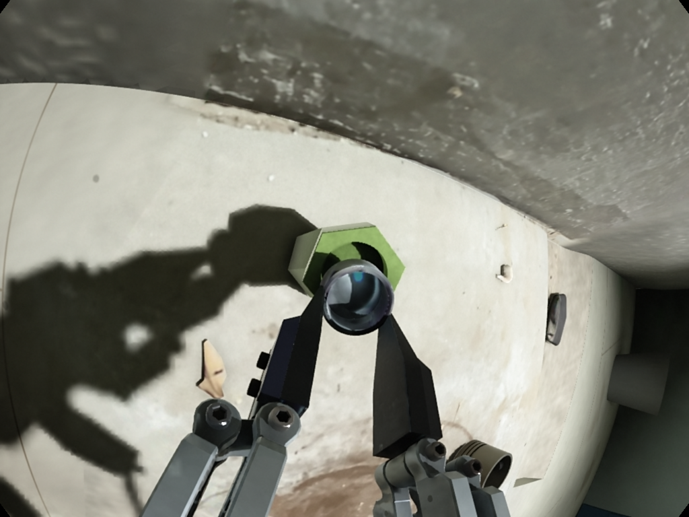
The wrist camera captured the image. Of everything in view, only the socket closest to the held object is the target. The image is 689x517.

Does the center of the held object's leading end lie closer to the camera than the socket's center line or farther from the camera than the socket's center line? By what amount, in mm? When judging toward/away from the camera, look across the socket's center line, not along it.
5.4 mm farther
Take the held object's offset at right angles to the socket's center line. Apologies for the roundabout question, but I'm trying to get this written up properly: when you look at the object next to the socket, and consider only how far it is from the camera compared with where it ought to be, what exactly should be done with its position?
Move it closer to the camera
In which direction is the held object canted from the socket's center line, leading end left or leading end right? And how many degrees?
2° left
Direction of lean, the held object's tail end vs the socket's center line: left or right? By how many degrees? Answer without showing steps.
2° right
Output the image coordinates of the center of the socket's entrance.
[354, 275]
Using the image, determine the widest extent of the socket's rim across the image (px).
67
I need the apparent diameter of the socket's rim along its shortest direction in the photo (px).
64
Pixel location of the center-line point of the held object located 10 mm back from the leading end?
[355, 297]
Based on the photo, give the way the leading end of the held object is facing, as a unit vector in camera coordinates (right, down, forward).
[-0.10, -0.18, 0.98]
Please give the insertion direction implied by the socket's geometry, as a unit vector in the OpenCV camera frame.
[-0.07, -0.19, 0.98]
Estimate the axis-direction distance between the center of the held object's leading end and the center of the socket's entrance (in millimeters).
4.1
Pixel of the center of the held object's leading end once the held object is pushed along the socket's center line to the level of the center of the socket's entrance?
[351, 288]
